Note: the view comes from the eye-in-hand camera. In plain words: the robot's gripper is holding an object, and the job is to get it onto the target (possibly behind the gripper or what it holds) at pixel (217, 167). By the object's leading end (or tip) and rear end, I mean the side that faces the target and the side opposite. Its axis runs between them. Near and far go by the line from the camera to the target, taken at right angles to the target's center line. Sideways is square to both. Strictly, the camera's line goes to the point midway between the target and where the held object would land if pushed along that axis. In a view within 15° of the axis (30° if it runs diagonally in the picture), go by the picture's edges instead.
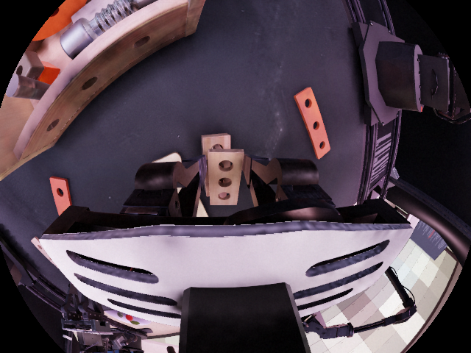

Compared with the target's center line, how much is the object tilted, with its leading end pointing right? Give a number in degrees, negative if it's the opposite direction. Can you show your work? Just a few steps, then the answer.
Leading end at (224, 179)
10 mm back along its center line: (224, 186)
If it were straight, that would be at (227, 184)
The difference has a component of 3.6 px left
At about 1.11 px/mm, that's 3.6 / 1.11 = 3.2 mm
Its rear end leans asin(3.2 / 10) = 19° that way, so its leading end points right
Answer: +19
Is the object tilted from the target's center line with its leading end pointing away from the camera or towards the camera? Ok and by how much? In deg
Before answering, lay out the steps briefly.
Leading end at (224, 179)
10 mm back along its center line: (224, 186)
If it were straight, that would be at (227, 184)
The difference has a component of 1.6 px away from the camera
At about 0.93 px/mm, that's 1.6 / 0.93 = 1.7 mm
Its rear end leans asin(1.7 / 10) = 10° that way, so its leading end points towards the camera
Answer: 10 deg towards
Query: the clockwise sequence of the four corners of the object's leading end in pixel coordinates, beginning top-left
(207, 148), (243, 149), (236, 201), (210, 201)
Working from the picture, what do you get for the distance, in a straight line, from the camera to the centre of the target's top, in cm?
18.2 cm
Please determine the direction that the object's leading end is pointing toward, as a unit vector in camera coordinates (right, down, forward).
[-0.08, -0.70, 0.71]
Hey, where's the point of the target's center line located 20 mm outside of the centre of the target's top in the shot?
(222, 175)
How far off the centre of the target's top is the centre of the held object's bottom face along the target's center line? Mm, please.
26.5 mm
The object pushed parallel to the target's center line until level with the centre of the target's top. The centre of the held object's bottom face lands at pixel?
(217, 168)
